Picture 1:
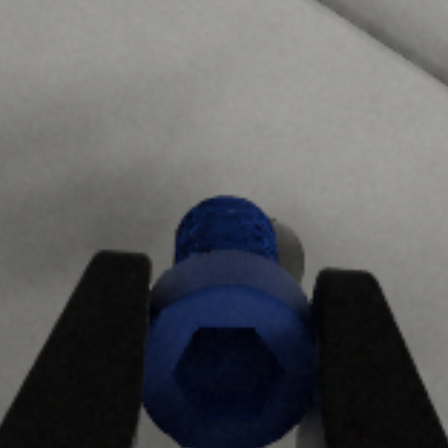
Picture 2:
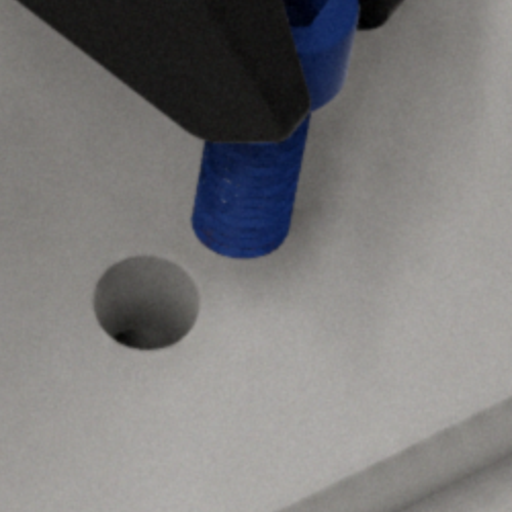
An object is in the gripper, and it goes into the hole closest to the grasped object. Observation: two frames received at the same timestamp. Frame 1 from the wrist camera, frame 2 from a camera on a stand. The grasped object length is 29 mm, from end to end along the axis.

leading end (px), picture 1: (225, 241)
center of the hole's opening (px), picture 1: (255, 267)
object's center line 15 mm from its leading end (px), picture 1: (226, 305)
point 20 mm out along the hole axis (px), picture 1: (325, 339)
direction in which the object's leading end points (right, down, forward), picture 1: [-0.07, -0.30, 0.95]
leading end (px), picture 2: (239, 226)
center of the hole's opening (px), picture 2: (146, 301)
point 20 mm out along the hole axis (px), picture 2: (154, 193)
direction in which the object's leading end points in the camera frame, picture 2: [-0.16, 0.64, 0.75]
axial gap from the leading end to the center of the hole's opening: 10 mm
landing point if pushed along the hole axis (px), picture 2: (234, 279)
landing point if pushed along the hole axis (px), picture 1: (194, 209)
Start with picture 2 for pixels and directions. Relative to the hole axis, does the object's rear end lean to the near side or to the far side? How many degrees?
far side, 15.0°
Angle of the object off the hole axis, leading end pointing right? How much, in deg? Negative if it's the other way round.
-3.7
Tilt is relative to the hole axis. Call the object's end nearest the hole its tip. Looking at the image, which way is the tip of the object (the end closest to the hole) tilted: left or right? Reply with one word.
left
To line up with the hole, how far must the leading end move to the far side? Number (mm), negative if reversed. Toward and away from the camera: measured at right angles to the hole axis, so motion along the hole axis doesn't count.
-3
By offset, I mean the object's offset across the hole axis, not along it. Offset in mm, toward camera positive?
-3 mm
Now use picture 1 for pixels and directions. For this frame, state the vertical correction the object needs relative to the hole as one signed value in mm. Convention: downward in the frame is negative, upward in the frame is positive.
-6 mm
